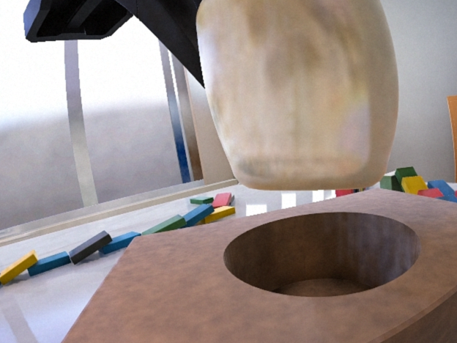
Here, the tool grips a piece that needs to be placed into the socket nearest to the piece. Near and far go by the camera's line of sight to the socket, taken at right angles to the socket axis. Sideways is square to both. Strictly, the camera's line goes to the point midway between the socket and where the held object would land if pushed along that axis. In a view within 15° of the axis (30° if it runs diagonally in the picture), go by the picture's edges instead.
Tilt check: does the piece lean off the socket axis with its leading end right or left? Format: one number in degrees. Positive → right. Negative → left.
-5

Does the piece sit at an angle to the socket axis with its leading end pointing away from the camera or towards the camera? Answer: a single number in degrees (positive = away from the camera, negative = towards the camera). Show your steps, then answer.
Leading end at [310, 188]
50 mm back along its center line: [291, 24]
If it were straight, that would be at [274, 15]
The difference has a component of 10.2 px away from the camera
At about 1.55 px/mm, that's 10.2 / 1.55 = 6.6 mm
Its tail end leans asin(6.6 / 50) = 8° that way, so its leading end points towards the camera
Answer: -8

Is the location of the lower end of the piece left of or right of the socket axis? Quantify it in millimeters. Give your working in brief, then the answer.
Leading end at [310, 188], socket at [321, 239]
Gap along the axis ≈ 15.8 mm
Pushed straight in, it lands at [314, 243]
Its miss has a component of 7.4 px left
Scale that way ≈ 3.39 px/mm
Offset = 7.4 / 3.39 = 2.2 mm
Answer: Left, 2.2 mm

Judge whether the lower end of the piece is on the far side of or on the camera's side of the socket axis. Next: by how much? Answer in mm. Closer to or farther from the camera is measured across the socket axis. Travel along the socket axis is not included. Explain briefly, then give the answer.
Leading end at [310, 188], socket at [321, 239]
Gap along the axis ≈ 15.8 mm
Pushed straight in, it lands at [314, 243]
Its miss has a component of 3.0 px towards the camera
Scale that way ≈ 1.3 px/mm
Offset = 3.0 / 1.3 = 2.3 mm
Answer: Camera's side, 2.3 mm
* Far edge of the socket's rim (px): [319, 213]
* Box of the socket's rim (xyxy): [223, 212, 420, 296]
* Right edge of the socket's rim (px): [413, 230]
